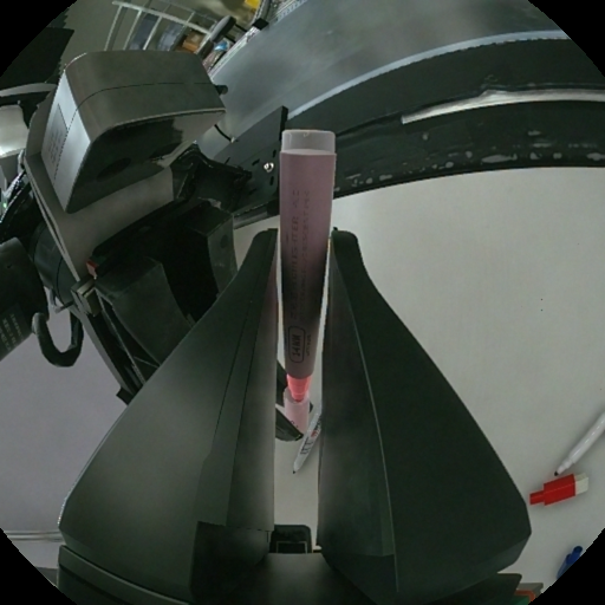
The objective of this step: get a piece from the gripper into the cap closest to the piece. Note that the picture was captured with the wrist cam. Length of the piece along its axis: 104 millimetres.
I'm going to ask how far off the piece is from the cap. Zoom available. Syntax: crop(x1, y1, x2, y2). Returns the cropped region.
crop(250, 330, 370, 450)
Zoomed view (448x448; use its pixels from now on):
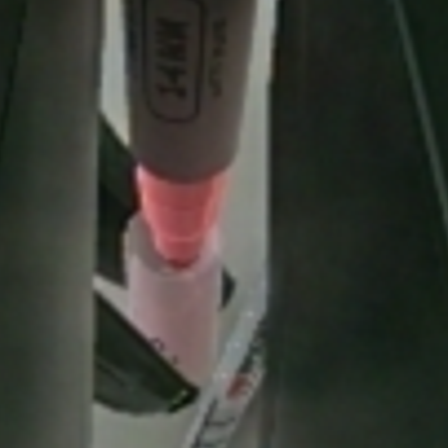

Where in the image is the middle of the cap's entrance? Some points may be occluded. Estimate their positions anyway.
(174, 239)

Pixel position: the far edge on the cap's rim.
(175, 203)

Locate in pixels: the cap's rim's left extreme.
(132, 238)

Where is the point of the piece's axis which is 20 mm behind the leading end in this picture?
(181, 176)

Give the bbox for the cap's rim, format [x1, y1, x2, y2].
[132, 203, 217, 275]

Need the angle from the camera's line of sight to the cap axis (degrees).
29

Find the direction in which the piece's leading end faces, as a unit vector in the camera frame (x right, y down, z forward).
[-0.03, 0.77, 0.64]

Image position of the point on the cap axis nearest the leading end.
(175, 226)

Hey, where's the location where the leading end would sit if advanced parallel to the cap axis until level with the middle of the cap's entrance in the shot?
(177, 277)

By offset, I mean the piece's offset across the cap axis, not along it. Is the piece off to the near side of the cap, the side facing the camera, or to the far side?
near

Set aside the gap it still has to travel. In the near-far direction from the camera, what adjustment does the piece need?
Move it farther from the camera.

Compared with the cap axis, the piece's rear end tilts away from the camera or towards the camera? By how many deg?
1° away

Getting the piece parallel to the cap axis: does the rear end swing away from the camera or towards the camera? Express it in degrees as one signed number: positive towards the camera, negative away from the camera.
1

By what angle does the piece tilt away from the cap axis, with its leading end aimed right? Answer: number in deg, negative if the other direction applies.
0

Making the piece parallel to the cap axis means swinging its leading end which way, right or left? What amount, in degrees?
0°

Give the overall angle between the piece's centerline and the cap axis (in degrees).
1

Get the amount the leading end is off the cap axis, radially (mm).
5.7
